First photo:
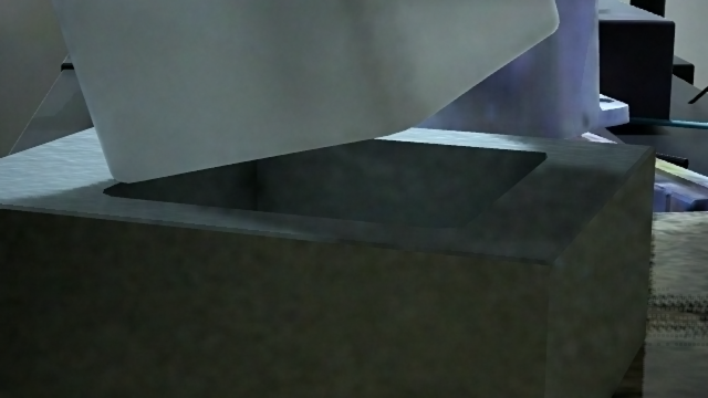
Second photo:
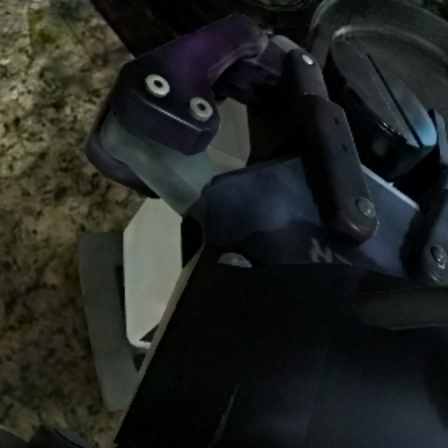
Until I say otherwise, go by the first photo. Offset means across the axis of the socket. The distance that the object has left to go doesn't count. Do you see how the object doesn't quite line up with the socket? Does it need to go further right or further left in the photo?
It needs to go further left.
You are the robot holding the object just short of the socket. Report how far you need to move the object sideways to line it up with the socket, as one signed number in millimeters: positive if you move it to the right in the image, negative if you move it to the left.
-1.2 mm
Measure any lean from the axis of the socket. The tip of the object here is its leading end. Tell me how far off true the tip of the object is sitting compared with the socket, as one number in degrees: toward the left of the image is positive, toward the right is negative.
-18°
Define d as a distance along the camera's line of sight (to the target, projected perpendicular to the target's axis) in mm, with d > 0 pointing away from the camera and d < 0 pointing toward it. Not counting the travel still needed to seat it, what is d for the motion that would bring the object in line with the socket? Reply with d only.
4.1
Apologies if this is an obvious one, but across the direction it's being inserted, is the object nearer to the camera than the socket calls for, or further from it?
nearer
